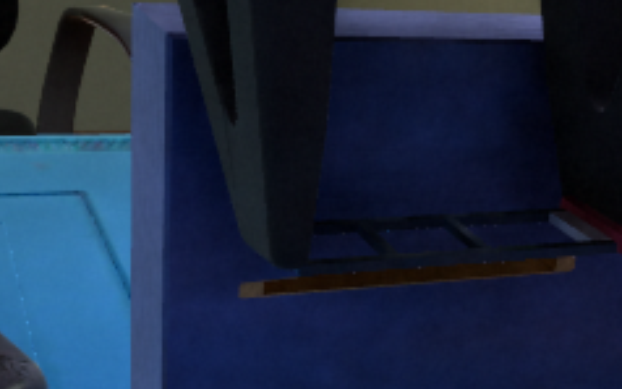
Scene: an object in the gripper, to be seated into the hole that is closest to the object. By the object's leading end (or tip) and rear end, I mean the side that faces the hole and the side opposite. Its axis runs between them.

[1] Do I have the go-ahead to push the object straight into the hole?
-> No. Shift the object 2.7 mm to the right and 12.2 mm toward the bottom of the picture. Then slide it straight in.
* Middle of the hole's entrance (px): [419, 269]
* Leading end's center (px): [427, 211]
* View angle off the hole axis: 31°
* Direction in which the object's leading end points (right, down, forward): [-0.46, -0.31, 0.83]
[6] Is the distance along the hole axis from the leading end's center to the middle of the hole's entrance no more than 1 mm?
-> No
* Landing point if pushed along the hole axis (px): [395, 186]
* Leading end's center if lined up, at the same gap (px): [451, 298]
